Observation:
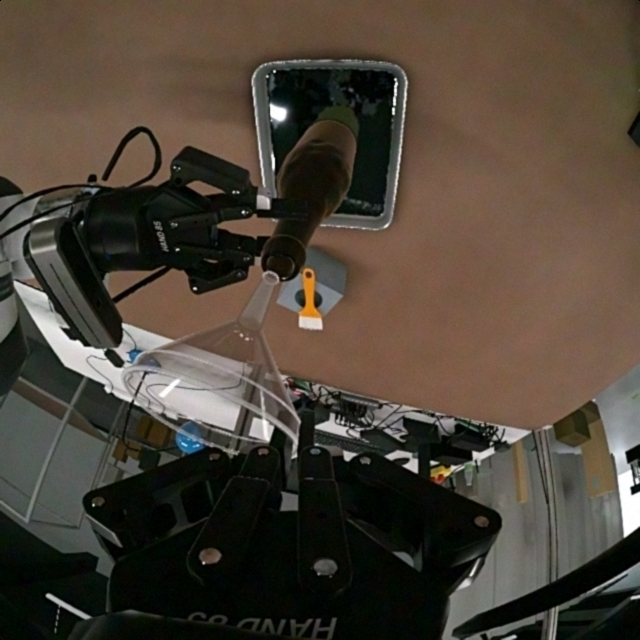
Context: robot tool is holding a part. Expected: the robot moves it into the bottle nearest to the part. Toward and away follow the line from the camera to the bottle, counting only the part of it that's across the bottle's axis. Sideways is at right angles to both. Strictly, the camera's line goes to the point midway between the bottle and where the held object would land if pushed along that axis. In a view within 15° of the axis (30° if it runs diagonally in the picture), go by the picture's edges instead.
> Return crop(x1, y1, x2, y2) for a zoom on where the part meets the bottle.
crop(220, 220, 320, 320)
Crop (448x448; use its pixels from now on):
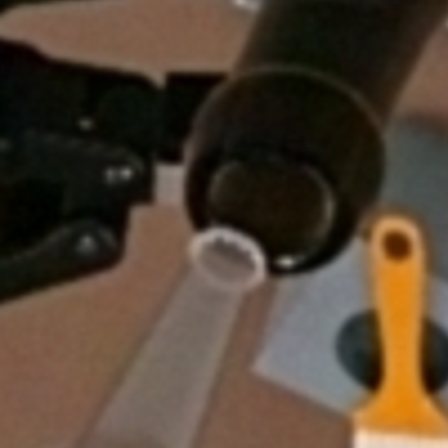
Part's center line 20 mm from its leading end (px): (186, 345)
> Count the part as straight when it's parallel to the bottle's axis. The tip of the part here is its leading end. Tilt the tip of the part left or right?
Left
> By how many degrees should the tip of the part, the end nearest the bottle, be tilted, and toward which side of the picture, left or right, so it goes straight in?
4° to the left
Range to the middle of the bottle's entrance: 22.2 cm
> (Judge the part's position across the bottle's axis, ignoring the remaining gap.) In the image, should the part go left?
No
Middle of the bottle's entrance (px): (268, 210)
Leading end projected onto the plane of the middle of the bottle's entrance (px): (241, 225)
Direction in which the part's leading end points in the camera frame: [0.21, -0.74, 0.64]
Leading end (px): (229, 257)
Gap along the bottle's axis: 0.0079 m
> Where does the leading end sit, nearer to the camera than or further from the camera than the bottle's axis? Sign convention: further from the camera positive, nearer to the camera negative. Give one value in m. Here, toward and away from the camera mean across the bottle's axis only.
0.0050
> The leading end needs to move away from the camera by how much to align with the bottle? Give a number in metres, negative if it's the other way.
-0.0050
